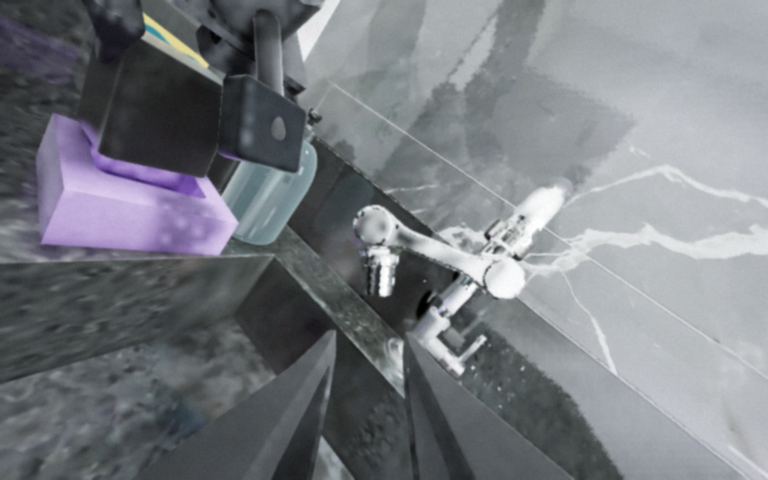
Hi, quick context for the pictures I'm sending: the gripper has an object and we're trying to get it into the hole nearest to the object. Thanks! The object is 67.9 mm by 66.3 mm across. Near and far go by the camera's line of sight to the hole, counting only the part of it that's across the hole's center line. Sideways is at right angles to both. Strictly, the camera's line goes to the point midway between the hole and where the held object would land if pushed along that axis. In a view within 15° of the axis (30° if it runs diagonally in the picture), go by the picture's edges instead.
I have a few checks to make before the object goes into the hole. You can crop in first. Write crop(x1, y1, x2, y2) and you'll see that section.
crop(10, 0, 300, 290)
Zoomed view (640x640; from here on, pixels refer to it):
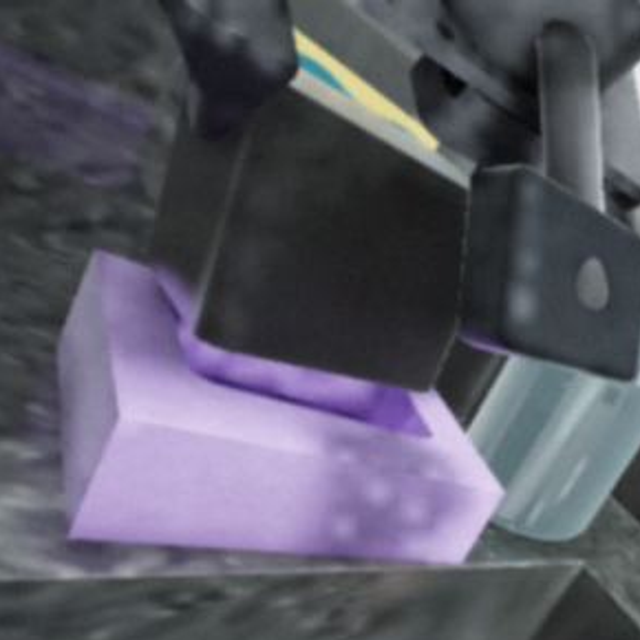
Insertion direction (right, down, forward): [-0.61, 0.77, 0.18]
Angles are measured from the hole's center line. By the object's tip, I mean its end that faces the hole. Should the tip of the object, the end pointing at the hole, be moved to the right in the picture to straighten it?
No
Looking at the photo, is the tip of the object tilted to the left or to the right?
To the right.
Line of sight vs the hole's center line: 68°
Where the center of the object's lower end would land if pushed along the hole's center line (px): [292, 353]
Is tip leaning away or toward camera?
away
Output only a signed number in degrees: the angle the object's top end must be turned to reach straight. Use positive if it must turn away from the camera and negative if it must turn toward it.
2
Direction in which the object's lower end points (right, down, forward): [-0.57, 0.78, 0.26]
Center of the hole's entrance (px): [313, 371]
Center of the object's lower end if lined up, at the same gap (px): [324, 350]
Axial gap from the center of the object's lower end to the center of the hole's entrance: 10.4 mm
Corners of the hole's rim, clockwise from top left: [165, 288], [390, 367], [437, 441], [190, 378]
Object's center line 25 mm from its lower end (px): [323, 275]
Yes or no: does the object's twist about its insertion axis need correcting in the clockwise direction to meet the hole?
Yes
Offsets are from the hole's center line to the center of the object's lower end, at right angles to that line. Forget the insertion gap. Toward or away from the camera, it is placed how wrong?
Too far away from the camera
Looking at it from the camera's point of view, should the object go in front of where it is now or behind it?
front
